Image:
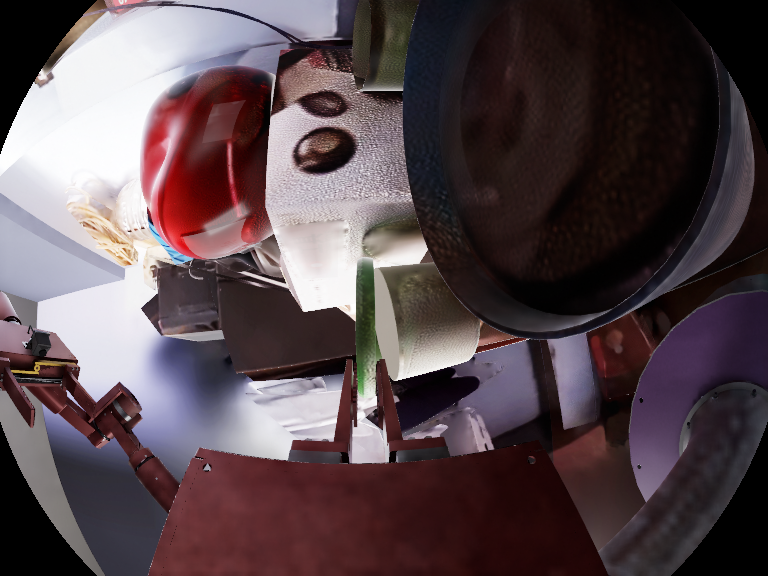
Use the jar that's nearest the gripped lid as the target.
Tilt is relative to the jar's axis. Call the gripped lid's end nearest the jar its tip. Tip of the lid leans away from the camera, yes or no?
No
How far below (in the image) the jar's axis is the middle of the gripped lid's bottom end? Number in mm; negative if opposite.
1.3
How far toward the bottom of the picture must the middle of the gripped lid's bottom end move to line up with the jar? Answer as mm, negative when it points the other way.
-1.3
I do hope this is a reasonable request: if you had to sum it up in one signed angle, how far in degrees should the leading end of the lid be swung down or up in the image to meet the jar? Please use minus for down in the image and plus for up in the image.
+9°
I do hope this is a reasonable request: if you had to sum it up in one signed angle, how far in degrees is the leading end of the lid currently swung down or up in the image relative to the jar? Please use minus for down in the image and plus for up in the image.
-9°
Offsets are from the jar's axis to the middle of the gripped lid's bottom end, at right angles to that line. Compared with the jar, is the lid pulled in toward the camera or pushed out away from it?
Pulled in
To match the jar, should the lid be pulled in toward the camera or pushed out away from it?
Pushed out
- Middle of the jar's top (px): [383, 324]
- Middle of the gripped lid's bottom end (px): [373, 327]
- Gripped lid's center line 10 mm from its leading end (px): [361, 327]
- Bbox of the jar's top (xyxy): [371, 267, 399, 380]
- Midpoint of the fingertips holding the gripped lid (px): [366, 372]
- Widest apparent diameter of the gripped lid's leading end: 139 px
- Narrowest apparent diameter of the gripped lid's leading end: 4 px
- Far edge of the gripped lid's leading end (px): [371, 328]
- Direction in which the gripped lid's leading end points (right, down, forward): [1.00, -0.01, 0.07]
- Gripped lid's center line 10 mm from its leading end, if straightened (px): [361, 329]
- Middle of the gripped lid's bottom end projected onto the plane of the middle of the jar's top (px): [389, 324]
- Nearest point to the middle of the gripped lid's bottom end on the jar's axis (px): [368, 326]
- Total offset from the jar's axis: 29.6 mm
